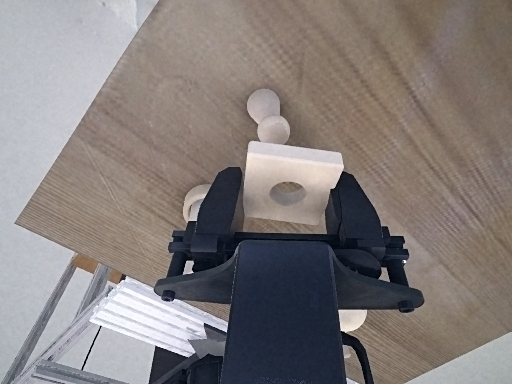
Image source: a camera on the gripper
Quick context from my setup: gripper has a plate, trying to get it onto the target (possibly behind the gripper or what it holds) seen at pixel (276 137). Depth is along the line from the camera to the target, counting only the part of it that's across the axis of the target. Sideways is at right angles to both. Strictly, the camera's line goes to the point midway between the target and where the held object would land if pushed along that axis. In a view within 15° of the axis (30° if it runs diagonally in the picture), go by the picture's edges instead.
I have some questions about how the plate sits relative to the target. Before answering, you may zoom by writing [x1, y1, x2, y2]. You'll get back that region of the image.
[210, 110, 370, 270]
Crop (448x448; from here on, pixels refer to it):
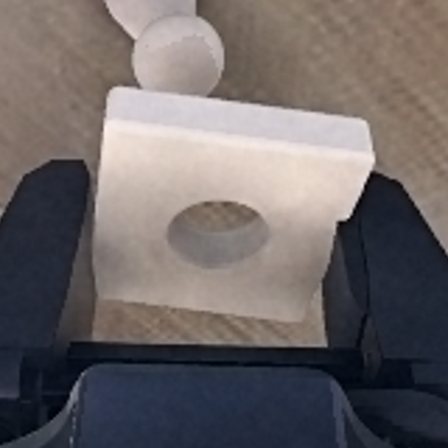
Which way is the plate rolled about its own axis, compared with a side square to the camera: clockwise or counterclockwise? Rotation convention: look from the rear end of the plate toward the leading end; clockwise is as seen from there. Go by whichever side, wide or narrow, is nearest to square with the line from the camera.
Clockwise
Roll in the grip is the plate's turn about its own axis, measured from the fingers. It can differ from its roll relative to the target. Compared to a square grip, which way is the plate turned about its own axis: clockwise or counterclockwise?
Clockwise
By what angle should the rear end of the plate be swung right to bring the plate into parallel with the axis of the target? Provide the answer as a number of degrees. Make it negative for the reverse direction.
14
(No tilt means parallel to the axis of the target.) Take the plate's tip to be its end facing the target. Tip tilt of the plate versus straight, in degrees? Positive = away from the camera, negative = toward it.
-10°
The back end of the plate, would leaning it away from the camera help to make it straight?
No
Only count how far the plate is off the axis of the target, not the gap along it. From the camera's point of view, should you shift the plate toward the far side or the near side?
The near side
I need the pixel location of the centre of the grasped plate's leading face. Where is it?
x=215, y=194
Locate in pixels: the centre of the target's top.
x=185, y=77
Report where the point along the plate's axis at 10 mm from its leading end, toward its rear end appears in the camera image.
x=216, y=235
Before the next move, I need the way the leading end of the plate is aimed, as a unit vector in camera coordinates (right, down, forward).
[0.07, -0.74, 0.66]
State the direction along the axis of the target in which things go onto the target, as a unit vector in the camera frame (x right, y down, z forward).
[-0.10, -0.55, 0.83]
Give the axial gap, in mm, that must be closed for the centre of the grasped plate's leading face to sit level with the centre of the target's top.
32.2 mm
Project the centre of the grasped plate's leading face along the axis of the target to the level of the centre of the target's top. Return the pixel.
x=187, y=118
